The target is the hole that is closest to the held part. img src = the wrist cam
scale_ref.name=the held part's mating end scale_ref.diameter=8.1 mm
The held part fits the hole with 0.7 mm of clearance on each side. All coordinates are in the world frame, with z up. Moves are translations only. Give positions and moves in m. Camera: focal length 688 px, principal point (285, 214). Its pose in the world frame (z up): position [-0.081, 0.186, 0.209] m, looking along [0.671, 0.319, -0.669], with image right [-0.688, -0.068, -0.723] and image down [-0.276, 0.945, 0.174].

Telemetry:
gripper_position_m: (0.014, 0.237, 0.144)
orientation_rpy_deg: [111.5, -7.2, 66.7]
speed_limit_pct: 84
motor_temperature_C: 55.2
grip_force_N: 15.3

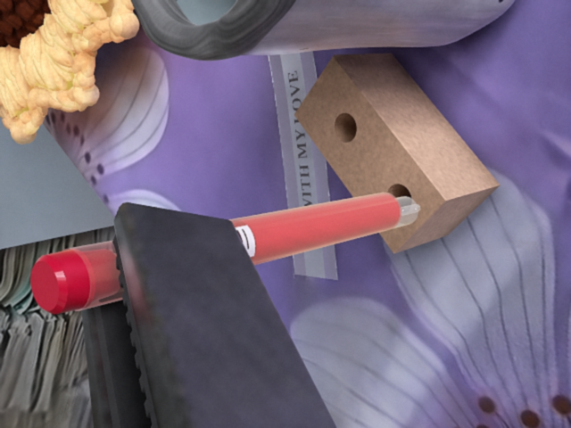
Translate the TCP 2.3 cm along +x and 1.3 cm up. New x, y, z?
(0.037, 0.237, 0.157)
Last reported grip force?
15.3 N
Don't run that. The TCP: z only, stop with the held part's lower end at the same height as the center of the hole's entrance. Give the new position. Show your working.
Now at (0.014, 0.237, 0.144)
Move by (0.000, 0.000, -0.002)
x: 0.014 + 0.000 = 0.014
y: 0.237 + 0.000 = 0.237
z: 0.144 - 0.002 = 0.142
Answer: (0.014, 0.237, 0.142)
